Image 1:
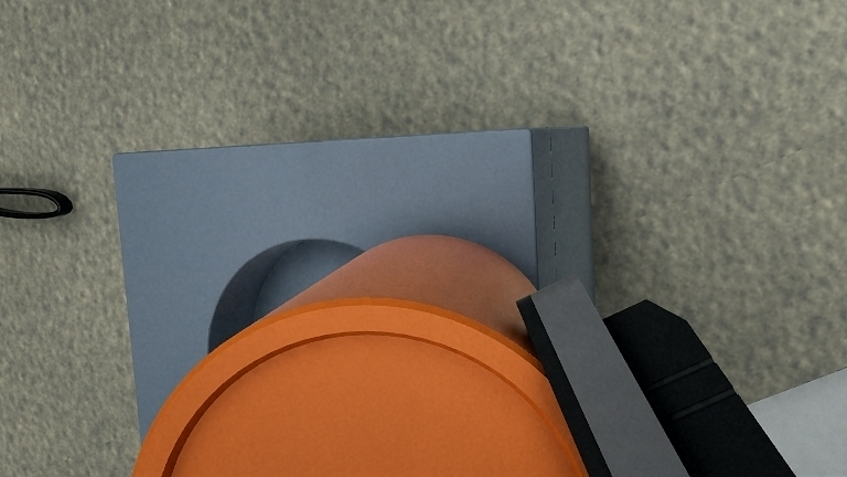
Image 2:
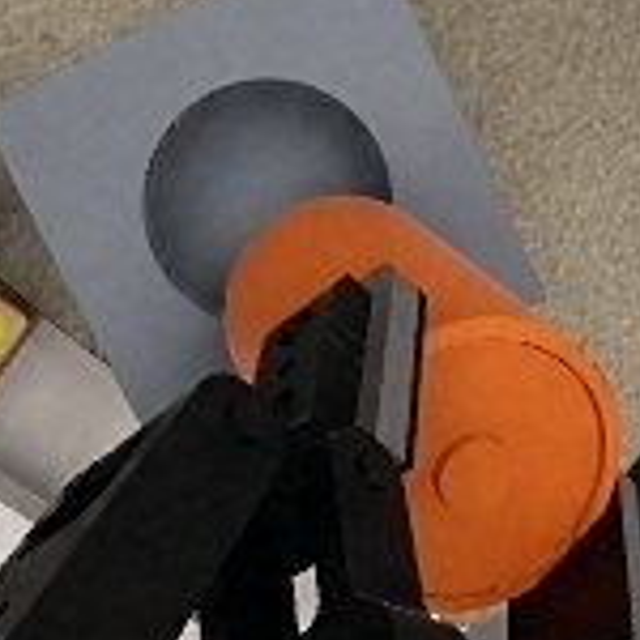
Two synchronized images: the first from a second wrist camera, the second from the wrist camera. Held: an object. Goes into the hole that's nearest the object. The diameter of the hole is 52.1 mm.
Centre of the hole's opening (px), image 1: (319, 366)
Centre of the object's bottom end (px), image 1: (430, 363)
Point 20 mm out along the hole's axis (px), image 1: (273, 396)
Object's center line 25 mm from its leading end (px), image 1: (419, 398)
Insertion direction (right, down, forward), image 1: [0.31, -0.13, 0.94]
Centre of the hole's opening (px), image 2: (268, 203)
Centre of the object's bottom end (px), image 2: (338, 308)
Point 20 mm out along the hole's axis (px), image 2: (273, 205)
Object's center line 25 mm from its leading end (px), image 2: (371, 348)
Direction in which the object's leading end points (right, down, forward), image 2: [-0.28, -0.36, 0.89]
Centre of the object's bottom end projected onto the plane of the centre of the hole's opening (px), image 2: (335, 305)
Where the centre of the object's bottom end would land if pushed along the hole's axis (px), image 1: (439, 354)

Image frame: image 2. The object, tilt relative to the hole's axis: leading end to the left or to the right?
Left

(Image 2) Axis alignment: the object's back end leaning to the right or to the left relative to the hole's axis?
Right

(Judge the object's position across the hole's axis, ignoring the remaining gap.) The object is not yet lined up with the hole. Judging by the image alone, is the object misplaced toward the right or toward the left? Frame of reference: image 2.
Toward the right

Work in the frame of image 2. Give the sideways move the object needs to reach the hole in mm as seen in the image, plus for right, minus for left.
-14.1 mm

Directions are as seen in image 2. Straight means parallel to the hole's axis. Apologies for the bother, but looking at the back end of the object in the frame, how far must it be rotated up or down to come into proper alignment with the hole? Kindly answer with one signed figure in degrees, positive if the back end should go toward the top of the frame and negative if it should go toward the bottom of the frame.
+11°

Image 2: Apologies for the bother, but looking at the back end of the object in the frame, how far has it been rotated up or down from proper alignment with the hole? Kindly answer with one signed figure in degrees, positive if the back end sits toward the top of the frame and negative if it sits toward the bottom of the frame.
-11°

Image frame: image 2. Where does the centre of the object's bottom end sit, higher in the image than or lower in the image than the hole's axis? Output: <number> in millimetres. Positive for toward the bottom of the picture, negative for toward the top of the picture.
+21.9

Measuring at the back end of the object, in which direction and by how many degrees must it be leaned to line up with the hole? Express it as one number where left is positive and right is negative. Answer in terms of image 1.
+14°

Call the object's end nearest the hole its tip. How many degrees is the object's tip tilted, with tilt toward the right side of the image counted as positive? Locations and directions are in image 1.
-14°

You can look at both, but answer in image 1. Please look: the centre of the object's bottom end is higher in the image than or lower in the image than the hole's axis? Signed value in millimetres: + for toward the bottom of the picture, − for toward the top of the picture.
-4.7
